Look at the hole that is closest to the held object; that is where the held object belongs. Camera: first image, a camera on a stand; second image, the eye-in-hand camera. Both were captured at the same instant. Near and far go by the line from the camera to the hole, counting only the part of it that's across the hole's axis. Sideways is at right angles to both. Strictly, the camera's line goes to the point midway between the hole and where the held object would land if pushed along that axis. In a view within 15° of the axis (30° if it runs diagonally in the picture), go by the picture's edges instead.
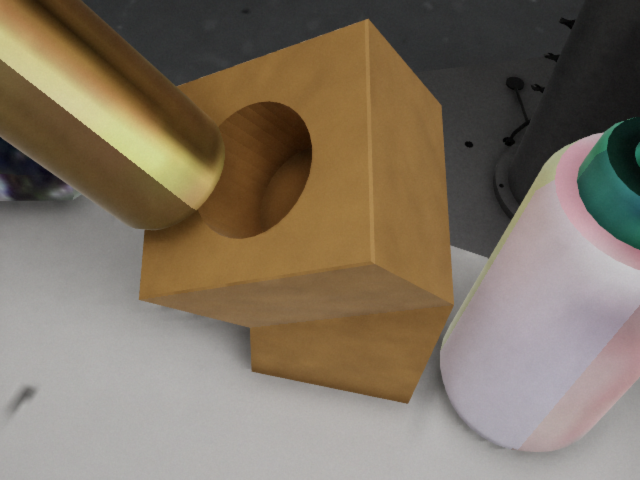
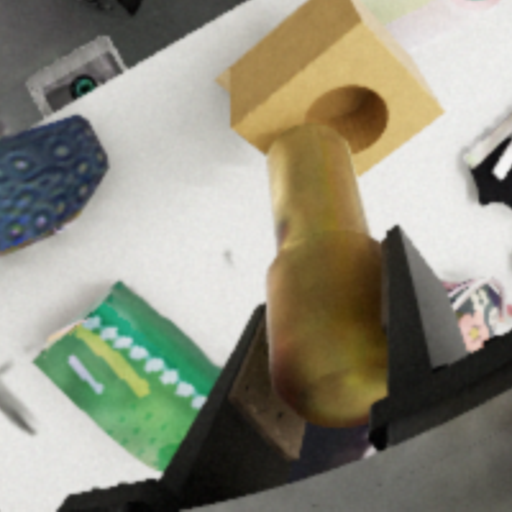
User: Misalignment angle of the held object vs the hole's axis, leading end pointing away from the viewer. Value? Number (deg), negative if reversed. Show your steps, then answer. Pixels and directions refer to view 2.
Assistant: Leading end at (308, 158)
50 mm back along its center line: (321, 234)
If it were straight, that would be at (327, 254)
The difference has a component of 18.2 px toward the viewer
At about 1.98 px/mm, that's 18.2 / 1.98 = 9.2 mm
Its tail end leans asin(9.2 / 50) = 11° that way, so its leading end points away from the viewer
Answer: 11
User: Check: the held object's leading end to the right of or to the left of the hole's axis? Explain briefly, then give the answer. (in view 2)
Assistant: Leading end at (308, 158), hole at (346, 122)
Gap along the axis ≈ 5.5 mm
Pushed straight in, it lands at (306, 149)
Its miss has a component of 45.8 px to the left
Scale that way ≈ 2.52 px/mm
Offset = 45.8 / 2.52 = 18.2 mm
Answer: left
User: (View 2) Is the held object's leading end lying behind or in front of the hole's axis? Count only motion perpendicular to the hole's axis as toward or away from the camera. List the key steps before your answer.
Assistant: View 2: leading end at (308, 158), hole at (346, 122)
View 1: leading end at (171, 173), hole at (250, 168)
Let g be the gap along the axis, d the offset away from view 2's camera, and s the offset to the right in view 2
s ≈ -18.2 mm
In view 2 it looks 8.8 mm out along the axis: 0.61 g + 0.79 d + 0.05 s = 8.8
In view 1 it looks 10.7 mm across the axis (down is positive): 0.99 d - 0.15 s = 10.7
Solving: g = 5.5 mm, d = 8.1 mm
Answer: behind
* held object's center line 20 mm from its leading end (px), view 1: (116, 127)
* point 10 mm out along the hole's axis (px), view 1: (223, 153)
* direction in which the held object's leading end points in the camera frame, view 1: [0.43, 0.42, 0.80]
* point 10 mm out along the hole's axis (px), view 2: (351, 137)
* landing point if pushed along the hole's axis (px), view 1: (186, 180)
